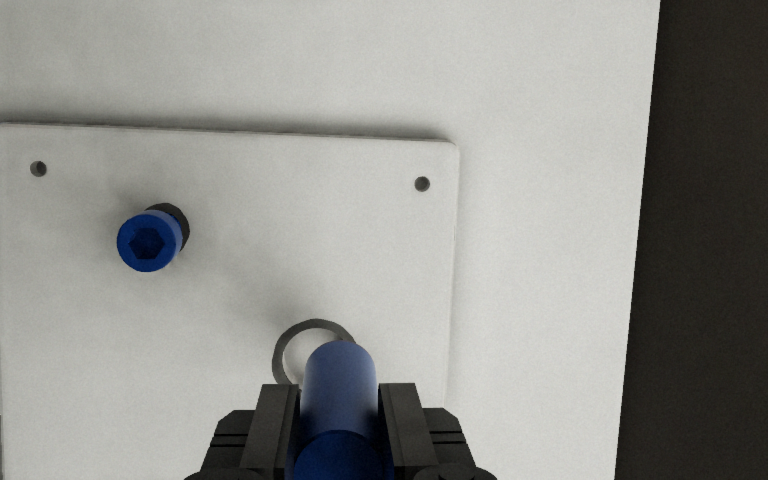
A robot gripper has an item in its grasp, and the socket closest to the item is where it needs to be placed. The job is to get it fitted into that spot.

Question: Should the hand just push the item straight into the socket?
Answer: Not yet. Shift the item 5.6 mm left and 2.7 mm to the far side. Then guide it straight in.

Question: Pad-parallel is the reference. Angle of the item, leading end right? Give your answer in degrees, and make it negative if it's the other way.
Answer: 1

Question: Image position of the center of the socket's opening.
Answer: x=316, y=361

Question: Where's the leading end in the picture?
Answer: x=340, y=373

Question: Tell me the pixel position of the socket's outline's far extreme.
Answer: x=315, y=394

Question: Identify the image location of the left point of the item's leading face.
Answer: x=304, y=372

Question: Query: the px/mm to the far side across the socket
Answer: 3.9

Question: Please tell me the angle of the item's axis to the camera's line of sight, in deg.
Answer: 21°

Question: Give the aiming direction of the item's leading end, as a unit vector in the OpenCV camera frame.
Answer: [-0.04, -0.20, 0.98]

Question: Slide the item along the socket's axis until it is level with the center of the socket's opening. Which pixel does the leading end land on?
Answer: x=340, y=351

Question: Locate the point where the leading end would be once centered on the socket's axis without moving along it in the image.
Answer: x=315, y=383

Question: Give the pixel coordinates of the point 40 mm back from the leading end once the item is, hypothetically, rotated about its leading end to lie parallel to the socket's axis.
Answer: x=340, y=445
